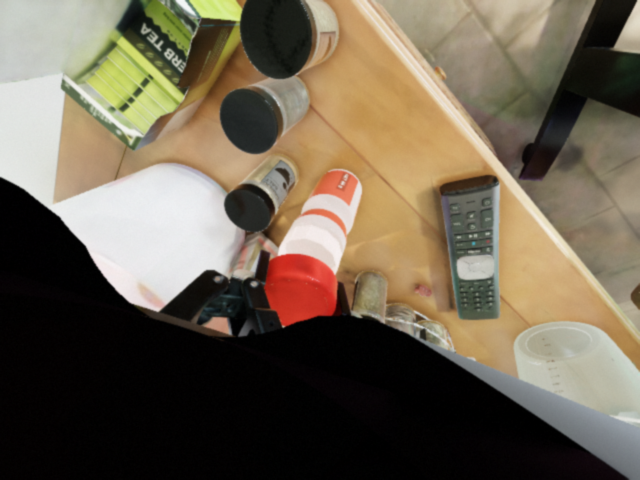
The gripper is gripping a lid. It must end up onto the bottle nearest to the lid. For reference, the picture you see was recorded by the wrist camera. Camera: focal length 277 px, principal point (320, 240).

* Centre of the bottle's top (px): (307, 262)
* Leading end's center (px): (298, 282)
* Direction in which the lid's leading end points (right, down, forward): [0.08, -0.60, 0.80]
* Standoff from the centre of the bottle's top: 22 mm
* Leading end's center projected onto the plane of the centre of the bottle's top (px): (307, 262)
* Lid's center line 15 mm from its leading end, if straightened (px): (291, 299)
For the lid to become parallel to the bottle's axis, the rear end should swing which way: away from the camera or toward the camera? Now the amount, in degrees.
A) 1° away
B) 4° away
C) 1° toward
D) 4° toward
B
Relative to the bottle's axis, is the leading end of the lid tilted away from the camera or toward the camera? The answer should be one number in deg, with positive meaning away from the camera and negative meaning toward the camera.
+4
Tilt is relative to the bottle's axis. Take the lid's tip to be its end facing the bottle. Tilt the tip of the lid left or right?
Right
